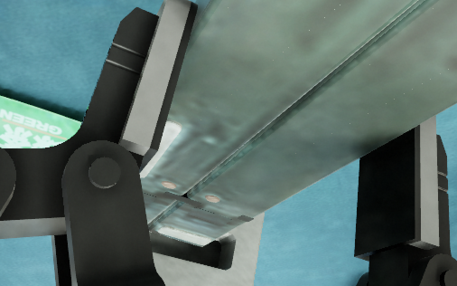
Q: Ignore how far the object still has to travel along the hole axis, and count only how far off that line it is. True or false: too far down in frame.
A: False
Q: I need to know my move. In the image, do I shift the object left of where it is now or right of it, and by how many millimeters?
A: Right of it, 16 mm
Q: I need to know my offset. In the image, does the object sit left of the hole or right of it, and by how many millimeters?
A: Left of it, 16 mm
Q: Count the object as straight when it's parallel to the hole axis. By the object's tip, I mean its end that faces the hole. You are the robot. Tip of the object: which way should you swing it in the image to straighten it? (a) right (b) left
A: a
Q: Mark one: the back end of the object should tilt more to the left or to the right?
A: left
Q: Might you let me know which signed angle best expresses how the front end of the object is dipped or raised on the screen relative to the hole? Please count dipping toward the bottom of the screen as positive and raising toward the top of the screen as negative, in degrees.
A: +3°
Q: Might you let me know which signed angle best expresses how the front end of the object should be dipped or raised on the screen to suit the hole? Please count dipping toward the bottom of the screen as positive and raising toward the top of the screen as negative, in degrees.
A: -3°
